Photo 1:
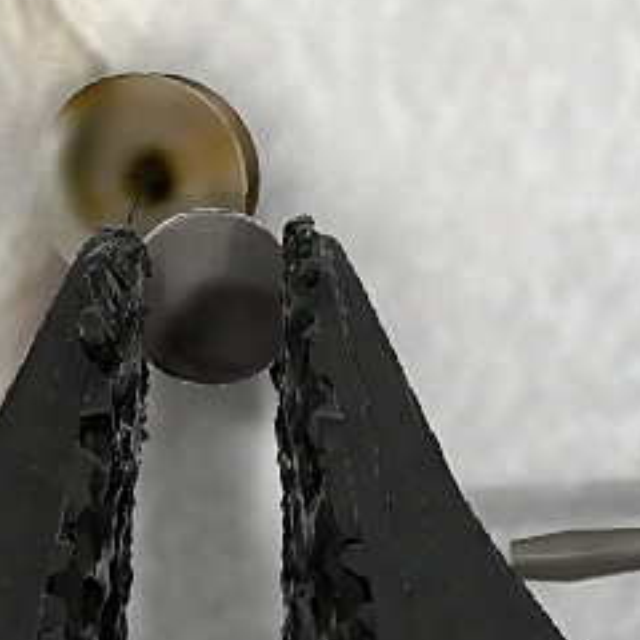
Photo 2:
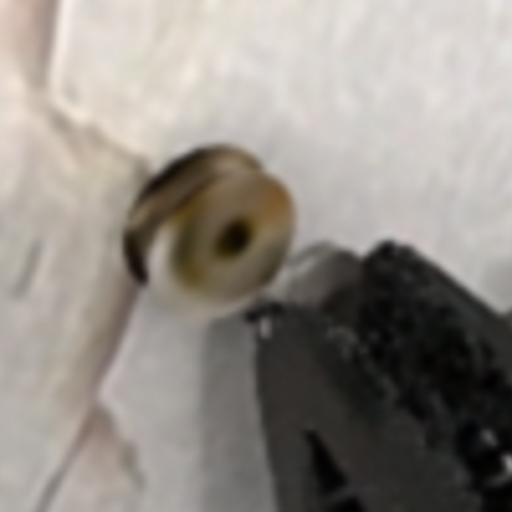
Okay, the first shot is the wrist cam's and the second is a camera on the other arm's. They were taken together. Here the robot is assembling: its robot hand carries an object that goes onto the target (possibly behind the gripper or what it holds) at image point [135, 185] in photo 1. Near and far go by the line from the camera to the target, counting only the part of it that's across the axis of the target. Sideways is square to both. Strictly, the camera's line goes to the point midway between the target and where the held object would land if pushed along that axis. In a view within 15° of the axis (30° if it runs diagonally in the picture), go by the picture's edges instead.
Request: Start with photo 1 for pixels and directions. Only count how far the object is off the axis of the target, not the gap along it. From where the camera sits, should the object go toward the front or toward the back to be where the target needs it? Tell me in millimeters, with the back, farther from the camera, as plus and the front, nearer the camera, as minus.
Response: +3.1 mm
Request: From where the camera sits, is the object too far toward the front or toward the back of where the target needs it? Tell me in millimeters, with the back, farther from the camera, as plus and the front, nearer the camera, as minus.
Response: -3.1 mm
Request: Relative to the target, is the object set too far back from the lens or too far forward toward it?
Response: Too far forward toward the lens, 3.1 mm.
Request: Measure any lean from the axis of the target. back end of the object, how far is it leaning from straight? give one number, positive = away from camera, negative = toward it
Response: -12°
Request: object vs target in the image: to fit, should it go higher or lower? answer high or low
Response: high
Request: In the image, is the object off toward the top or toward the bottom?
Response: Bottom
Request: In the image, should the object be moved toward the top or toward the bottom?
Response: Top
